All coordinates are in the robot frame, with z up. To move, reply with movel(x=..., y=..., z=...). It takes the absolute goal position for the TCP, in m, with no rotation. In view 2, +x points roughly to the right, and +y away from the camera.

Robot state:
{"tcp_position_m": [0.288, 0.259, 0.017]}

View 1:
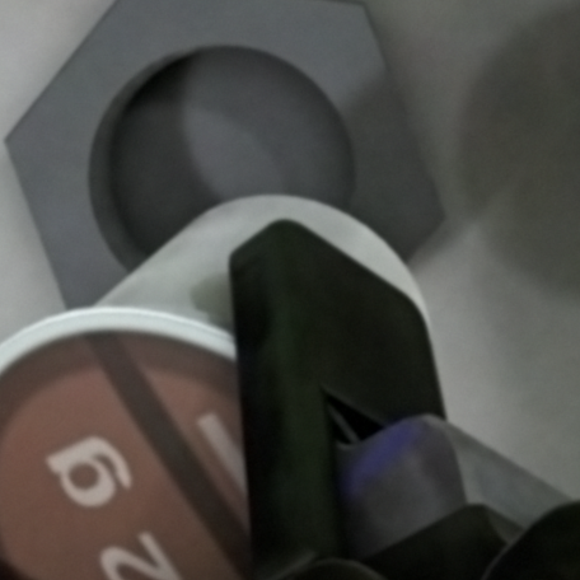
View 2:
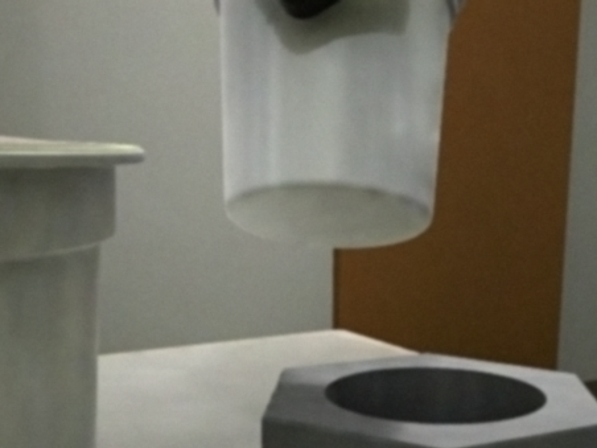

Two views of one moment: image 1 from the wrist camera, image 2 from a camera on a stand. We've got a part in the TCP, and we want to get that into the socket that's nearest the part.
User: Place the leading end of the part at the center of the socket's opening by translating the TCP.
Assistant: movel(x=0.308, y=0.256, z=-0.012)
